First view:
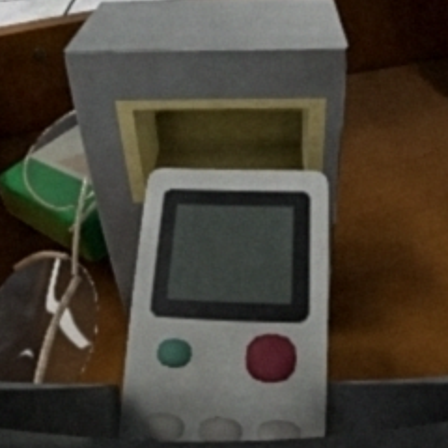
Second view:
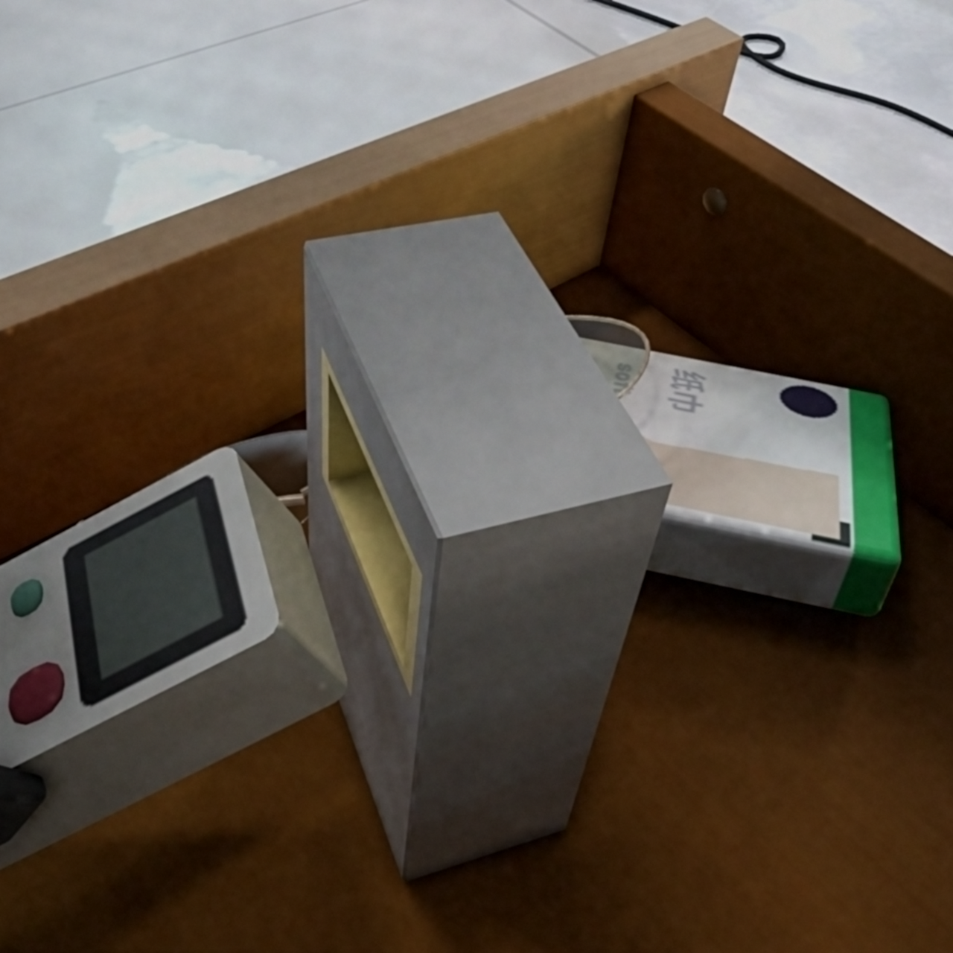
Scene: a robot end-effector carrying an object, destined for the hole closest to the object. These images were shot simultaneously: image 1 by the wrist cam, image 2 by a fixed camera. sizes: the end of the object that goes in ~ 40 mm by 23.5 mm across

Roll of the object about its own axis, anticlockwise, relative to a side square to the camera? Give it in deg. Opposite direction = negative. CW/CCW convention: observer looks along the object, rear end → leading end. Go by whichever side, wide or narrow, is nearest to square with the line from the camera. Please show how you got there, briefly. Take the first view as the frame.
Across its leading end, its midline runs from (162, 189) to (323, 193)
Square to the camera, that would run from (160, 186) to (322, 196)
So it's rolled about 6° anticlockwise
Final answer: 6
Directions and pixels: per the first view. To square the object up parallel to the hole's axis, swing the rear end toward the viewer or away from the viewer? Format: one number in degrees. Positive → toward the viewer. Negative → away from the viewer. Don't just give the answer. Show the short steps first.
If it were straight, the object would be seen about 39° from end-on
It's seen about 66° from end-on
Its rear end leans 66 - 39 = 27° away from the viewer, so its leading end points toward the viewer
Final answer: 27
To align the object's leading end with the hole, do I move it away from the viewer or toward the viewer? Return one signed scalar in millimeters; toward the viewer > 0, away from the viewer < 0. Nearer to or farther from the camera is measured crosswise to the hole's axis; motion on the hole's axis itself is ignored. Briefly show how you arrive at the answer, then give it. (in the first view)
The first view: leading end at (241, 192), hole at (222, 154)
The second view: leading end at (291, 565), hole at (365, 518)
Let g be the gap along the axis, d the offset away from the first view's camera, and s the offset to the right in the first view
s ≈ 5.6 mm
In the first view it looks 8.4 mm out along the axis: 0.58 g + 0.81 d - 0.03 s = 8.4
In the second view it looks 13.5 mm out along the axis: 0.98 g + 0.18 d - 0.11 s = 13.5
Solving: g = 14.3 mm, d = 0.3 mm
Final answer: 0.3
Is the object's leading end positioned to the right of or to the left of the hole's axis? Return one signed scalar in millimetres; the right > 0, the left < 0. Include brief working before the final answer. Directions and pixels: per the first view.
Leading end at (241, 192), hole at (222, 154)
Gap along the axis ≈ 14.5 mm
Pushed straight in, it lands at (243, 157)
Its miss has a component of 21.4 px to the right
Scale that way ≈ 3.84 px/mm
Offset = 21.4 / 3.84 = 5.6 mm
Final answer: 5.6
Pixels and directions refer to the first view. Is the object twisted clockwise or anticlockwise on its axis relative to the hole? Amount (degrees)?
1 degree anticlockwise
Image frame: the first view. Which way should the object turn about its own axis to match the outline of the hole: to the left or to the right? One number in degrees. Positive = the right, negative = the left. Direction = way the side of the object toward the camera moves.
1
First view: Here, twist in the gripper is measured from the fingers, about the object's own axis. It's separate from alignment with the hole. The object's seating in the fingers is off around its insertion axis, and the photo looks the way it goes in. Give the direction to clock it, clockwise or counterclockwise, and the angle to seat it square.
clockwise, 7°
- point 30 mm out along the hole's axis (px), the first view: (213, 233)
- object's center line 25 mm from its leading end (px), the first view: (235, 293)
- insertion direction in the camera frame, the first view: [0.01, -0.51, 0.86]
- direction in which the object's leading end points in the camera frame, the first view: [0.04, -0.84, 0.54]
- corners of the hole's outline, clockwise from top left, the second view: (328, 372), (412, 565), (403, 668), (328, 480)
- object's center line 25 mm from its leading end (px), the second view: (159, 633)
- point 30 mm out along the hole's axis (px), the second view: (188, 558)
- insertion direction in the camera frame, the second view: [0.93, -0.21, 0.31]
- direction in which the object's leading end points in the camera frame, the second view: [0.88, -0.46, -0.08]
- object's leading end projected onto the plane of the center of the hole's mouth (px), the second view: (375, 545)
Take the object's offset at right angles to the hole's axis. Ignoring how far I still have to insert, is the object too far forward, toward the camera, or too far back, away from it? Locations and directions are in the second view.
It's too far forward.
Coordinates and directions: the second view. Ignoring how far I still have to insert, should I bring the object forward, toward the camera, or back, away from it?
I should bring it back.
